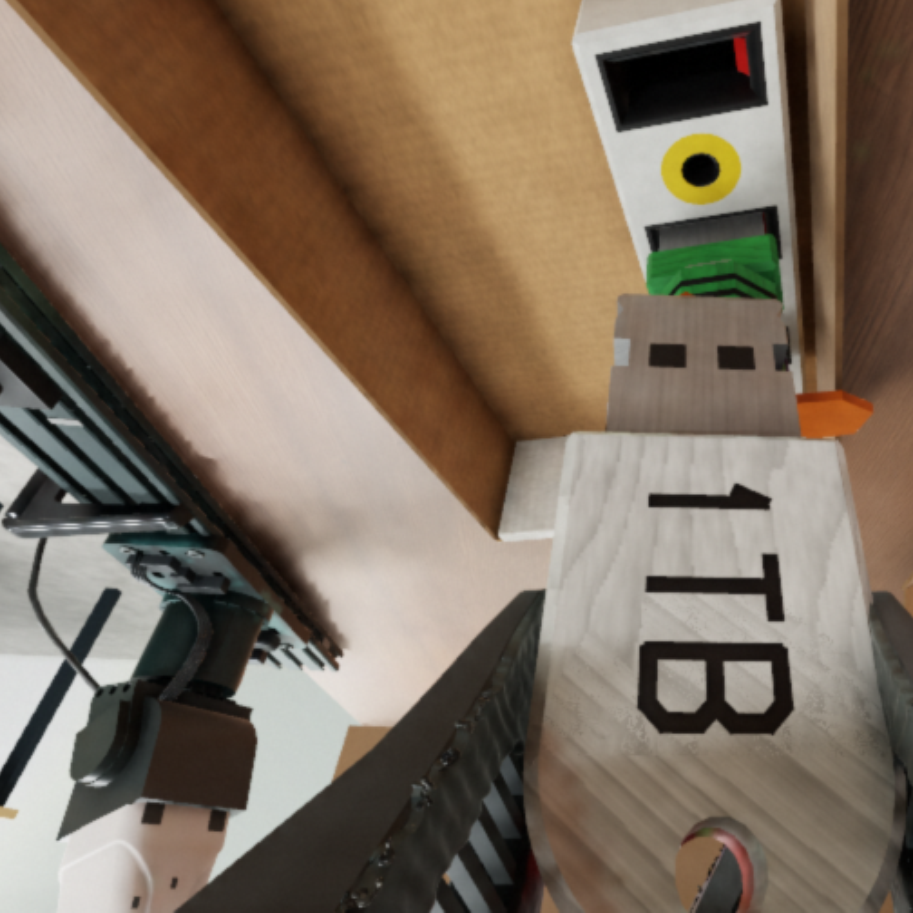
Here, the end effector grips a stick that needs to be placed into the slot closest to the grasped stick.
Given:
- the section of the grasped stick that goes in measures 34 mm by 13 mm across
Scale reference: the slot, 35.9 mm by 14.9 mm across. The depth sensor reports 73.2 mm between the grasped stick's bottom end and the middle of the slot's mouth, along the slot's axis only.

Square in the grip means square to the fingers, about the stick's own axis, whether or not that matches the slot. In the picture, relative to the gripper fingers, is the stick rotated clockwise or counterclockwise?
It's rotated clockwise.
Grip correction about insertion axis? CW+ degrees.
-8°
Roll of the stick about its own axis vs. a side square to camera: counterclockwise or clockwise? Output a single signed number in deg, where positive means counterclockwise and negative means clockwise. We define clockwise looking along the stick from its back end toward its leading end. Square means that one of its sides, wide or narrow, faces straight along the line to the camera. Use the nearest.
-5
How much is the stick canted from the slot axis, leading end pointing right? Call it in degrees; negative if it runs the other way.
0
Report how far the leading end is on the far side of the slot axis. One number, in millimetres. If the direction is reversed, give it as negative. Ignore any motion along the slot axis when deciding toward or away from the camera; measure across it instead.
15.2
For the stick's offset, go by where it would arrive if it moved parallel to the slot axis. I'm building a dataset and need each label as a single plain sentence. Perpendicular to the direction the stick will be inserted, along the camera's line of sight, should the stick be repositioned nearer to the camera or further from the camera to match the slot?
It should be repositioned nearer to the camera.
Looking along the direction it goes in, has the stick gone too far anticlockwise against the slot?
No
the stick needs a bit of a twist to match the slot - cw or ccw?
ccw
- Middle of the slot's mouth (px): (683, 80)
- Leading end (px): (697, 315)
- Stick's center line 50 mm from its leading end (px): (703, 525)
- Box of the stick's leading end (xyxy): [619, 290, 780, 337]
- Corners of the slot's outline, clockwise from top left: (603, 60), (753, 30), (760, 99), (621, 125)
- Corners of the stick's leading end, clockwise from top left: (619, 290), (780, 296), (770, 337), (620, 332)
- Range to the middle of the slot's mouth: 19.3 cm
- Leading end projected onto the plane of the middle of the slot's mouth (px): (694, 133)
